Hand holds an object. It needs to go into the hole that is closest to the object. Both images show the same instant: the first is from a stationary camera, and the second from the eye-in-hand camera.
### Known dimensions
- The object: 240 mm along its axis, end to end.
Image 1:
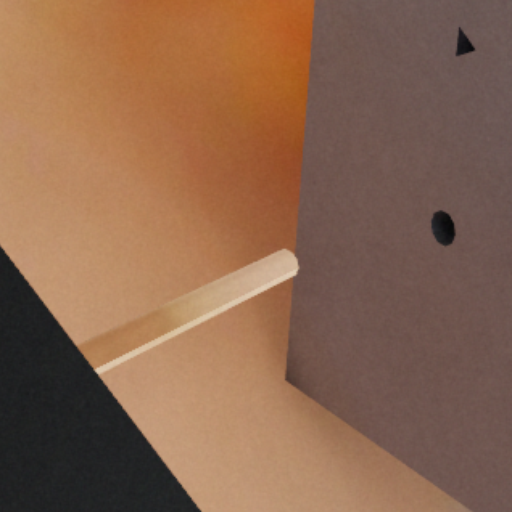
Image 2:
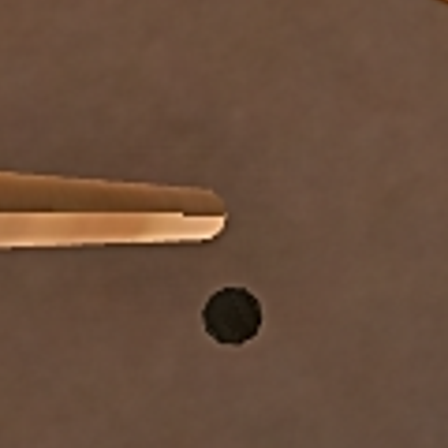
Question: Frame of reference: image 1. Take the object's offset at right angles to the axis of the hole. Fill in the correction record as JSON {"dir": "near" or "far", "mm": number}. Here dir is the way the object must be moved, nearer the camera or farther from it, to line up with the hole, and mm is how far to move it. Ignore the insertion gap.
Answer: {"dir": "near", "mm": 2.8}
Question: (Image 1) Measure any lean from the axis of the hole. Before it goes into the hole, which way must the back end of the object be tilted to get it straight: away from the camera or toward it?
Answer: The back end must be tilted 12° away from the camera.
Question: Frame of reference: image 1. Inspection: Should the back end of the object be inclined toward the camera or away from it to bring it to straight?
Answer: The back end should be inclined 12° away from the camera.
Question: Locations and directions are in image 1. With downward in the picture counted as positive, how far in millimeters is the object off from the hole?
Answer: -0.9 mm
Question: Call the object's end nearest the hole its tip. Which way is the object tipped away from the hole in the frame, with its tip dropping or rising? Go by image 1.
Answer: rising
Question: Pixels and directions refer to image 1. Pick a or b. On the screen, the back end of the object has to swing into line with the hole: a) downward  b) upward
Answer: b
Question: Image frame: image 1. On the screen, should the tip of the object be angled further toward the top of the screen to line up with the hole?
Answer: No
